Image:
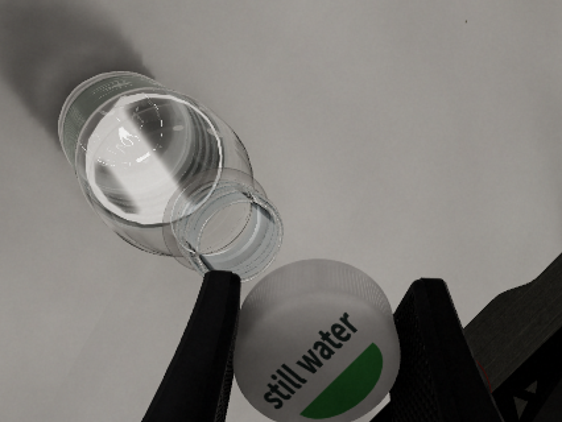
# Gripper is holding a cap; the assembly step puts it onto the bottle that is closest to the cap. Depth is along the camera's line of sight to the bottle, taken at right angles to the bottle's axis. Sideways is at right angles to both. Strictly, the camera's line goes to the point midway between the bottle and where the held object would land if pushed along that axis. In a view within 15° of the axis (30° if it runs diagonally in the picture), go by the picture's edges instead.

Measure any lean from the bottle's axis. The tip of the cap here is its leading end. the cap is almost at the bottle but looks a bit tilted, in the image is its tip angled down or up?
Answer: its tip is angled up.
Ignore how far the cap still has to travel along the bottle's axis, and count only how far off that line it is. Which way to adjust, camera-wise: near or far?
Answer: Near.
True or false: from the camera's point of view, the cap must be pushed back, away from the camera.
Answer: False
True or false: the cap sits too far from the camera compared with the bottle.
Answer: True
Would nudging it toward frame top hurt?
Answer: No
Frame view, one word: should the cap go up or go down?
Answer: up
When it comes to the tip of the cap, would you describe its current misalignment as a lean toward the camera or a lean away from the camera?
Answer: Away
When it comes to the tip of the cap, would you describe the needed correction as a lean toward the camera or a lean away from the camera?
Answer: Toward
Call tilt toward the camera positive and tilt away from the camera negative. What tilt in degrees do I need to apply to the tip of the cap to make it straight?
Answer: +16°
